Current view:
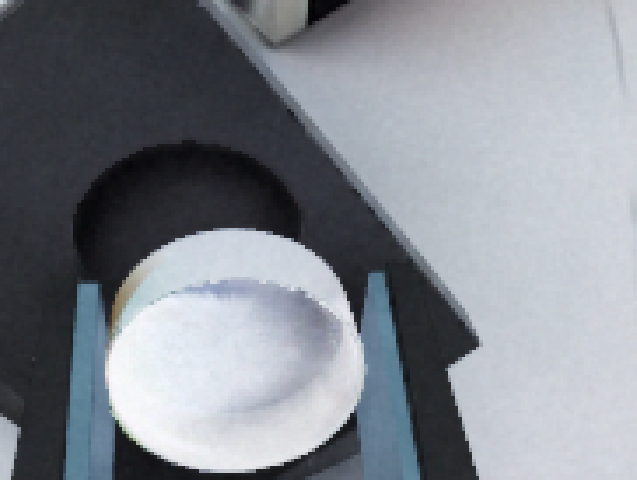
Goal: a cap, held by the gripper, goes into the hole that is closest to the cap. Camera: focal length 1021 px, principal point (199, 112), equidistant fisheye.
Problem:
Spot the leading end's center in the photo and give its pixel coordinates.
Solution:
(230, 326)
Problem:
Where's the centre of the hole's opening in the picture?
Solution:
(187, 251)
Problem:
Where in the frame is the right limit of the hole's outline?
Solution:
(305, 243)
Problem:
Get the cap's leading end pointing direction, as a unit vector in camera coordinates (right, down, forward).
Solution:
[-0.02, -0.45, 0.89]
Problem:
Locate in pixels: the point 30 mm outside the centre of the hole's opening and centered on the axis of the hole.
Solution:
(190, 350)
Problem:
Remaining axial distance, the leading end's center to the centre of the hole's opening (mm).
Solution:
14.6 mm
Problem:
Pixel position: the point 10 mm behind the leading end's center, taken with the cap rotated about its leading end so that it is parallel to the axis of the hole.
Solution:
(233, 361)
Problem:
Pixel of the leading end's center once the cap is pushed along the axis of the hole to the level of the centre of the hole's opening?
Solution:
(226, 281)
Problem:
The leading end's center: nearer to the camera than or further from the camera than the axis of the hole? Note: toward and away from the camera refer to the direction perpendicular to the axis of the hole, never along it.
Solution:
Further
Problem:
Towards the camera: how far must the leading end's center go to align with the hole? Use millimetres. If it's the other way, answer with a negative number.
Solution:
+6.2
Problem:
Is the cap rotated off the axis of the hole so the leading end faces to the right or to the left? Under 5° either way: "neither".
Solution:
neither
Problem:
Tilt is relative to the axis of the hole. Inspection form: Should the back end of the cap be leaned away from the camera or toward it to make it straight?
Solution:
The back end should be leaned 6° toward the camera.
